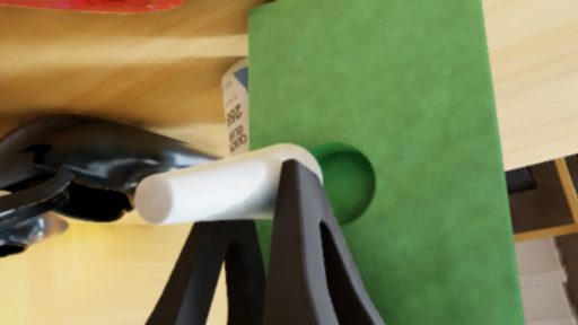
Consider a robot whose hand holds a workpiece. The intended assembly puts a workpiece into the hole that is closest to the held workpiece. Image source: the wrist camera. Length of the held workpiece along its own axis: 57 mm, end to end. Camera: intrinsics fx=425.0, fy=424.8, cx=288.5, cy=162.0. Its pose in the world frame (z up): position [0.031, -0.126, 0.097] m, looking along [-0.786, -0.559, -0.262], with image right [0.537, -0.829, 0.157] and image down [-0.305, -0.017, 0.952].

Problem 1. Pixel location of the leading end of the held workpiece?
(285, 181)
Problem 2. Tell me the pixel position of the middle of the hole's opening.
(330, 184)
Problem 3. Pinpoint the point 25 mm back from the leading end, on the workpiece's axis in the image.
(243, 187)
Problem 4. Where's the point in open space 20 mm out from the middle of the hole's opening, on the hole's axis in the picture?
(307, 174)
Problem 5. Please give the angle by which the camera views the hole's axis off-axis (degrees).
20 degrees
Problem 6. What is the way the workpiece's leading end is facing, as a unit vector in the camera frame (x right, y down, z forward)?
[0.39, -0.02, 0.92]
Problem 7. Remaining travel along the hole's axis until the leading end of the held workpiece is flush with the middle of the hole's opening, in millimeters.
17.2 mm
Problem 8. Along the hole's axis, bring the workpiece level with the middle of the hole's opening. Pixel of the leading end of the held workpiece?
(307, 188)
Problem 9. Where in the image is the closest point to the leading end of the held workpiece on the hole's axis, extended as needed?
(310, 176)
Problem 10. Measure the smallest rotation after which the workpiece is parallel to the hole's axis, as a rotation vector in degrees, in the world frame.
[-10, 6, -1]
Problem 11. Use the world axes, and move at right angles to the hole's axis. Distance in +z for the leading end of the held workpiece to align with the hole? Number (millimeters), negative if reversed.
0.4
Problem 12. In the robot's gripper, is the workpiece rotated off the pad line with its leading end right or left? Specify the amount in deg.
left, 1 degree
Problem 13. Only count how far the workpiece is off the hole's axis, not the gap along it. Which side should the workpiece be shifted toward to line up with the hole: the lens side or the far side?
the lens side
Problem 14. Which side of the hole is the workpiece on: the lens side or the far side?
the far side
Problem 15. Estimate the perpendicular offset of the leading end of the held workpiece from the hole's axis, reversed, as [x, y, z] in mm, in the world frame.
[6.8, -4.3, 0.4]
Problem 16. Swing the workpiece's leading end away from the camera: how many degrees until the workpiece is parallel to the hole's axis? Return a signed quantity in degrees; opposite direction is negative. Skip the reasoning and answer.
-5
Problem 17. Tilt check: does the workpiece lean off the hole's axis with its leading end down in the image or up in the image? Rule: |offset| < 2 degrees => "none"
up
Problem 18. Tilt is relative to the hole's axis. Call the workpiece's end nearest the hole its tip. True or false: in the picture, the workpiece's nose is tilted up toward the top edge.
True
